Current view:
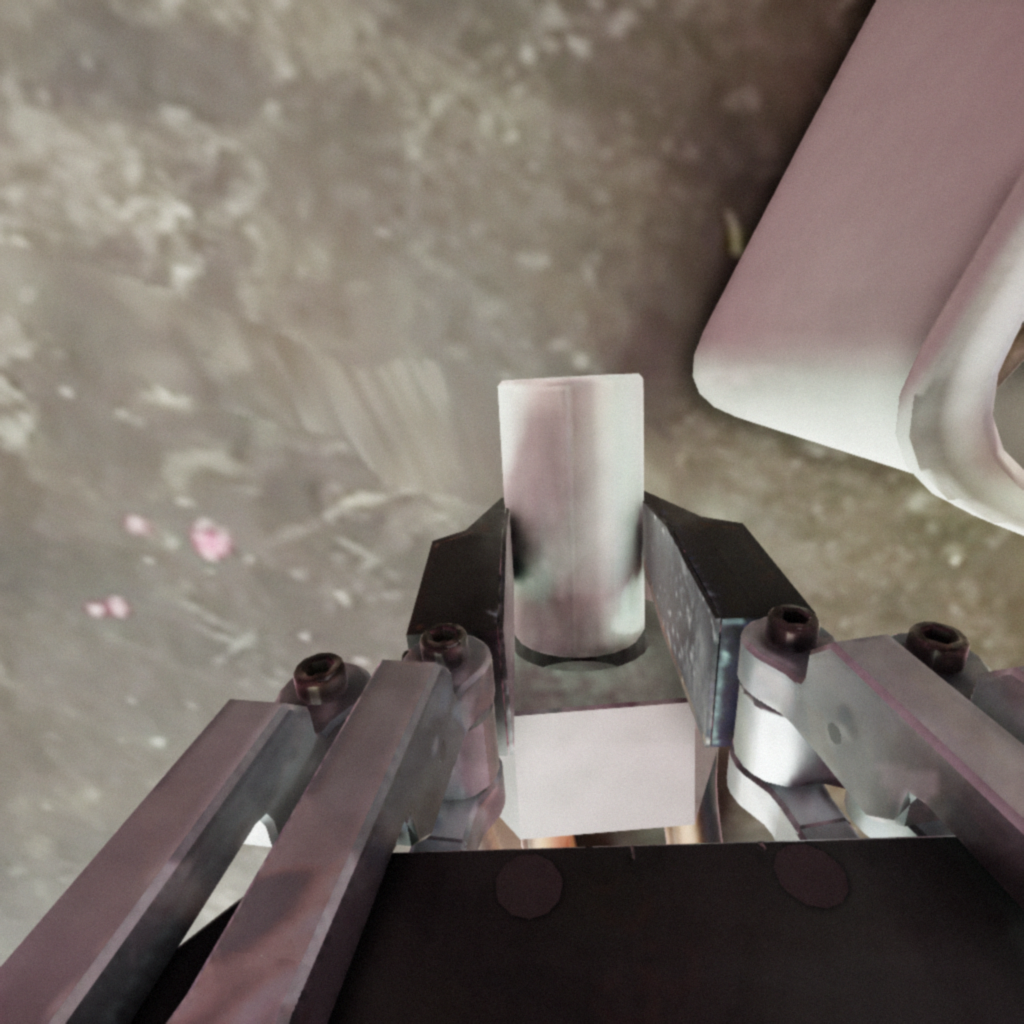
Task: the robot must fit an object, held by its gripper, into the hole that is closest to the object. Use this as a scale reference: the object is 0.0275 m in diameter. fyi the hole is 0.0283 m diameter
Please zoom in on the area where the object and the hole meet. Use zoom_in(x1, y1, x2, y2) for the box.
zoom_in(450, 300, 930, 780)
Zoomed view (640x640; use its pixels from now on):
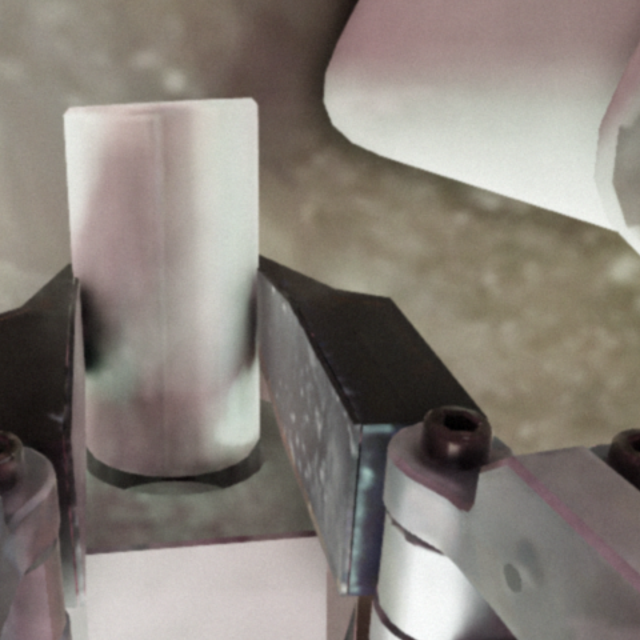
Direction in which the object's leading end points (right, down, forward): [0.05, 0.97, 0.22]
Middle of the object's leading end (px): x=170, y=439
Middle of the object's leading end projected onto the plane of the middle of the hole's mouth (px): x=170, y=447
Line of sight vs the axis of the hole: 65°
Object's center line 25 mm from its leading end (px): x=165, y=284
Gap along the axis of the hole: 1.4 mm
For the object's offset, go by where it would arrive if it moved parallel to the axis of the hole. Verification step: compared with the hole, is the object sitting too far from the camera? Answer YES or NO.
YES
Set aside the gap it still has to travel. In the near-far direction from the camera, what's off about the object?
It's too far from the camera.
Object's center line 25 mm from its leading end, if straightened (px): x=164, y=284
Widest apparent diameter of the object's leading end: 177 px
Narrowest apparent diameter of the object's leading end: 73 px
